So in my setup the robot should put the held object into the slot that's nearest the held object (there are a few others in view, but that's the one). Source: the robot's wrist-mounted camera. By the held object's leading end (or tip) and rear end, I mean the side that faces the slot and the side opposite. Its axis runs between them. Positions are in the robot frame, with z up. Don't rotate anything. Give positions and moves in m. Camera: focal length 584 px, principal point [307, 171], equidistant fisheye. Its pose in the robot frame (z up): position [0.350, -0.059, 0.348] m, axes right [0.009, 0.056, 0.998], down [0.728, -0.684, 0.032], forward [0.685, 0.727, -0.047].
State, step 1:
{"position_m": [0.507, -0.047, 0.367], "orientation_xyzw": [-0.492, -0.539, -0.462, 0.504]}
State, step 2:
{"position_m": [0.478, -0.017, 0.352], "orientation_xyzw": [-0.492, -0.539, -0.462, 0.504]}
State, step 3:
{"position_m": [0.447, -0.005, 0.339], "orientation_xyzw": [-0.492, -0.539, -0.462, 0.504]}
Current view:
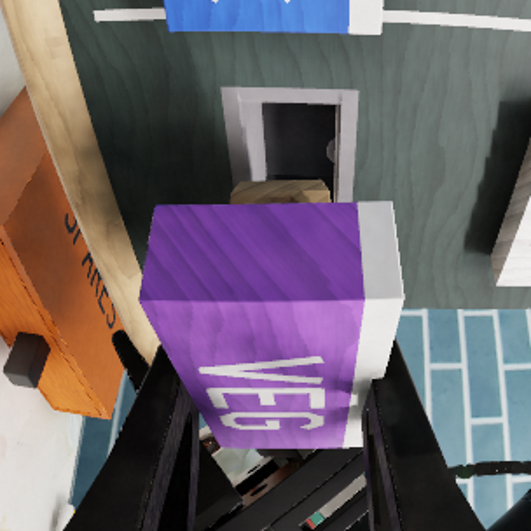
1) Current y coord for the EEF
-0.005 m
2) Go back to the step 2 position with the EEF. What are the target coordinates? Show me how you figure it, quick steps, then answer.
Now at [0.447, -0.005, 0.339]
Move by [0.031, -0.012, 0.013]
x: 0.447 + 0.031 = 0.478
y: -0.005 - 0.012 = -0.017
z: 0.339 + 0.013 = 0.352
Answer: [0.478, -0.017, 0.352]
